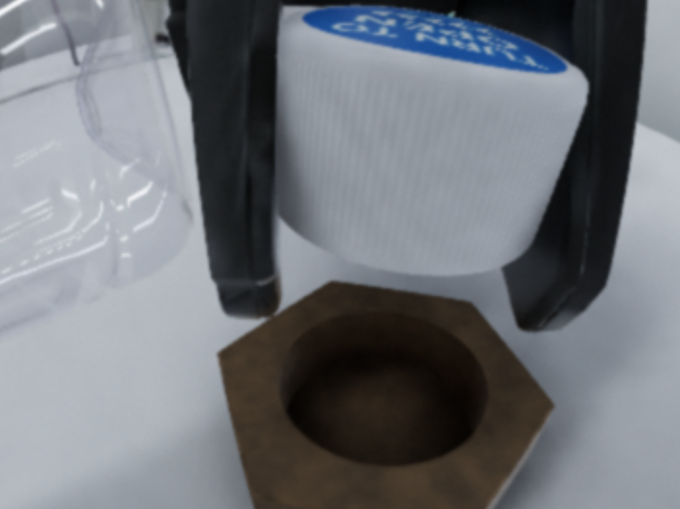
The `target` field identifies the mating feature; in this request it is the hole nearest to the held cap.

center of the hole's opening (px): [384, 376]
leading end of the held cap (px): [406, 190]
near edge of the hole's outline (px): [374, 465]
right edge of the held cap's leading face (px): [534, 217]
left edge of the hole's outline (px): [280, 364]
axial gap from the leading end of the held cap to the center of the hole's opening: 29.4 mm
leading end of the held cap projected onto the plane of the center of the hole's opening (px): [383, 374]
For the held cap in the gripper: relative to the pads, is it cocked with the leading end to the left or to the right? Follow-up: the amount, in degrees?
left, 0.7 degrees
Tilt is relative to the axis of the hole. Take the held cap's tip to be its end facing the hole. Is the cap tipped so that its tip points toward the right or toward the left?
Its tip points toward the left.
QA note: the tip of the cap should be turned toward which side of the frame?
Right
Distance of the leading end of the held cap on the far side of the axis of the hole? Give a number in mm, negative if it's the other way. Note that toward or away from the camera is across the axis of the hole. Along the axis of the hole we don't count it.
+0.4
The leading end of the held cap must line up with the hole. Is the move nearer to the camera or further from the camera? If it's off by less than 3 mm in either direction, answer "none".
none
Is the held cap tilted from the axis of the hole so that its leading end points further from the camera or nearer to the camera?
further
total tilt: 7.2 degrees
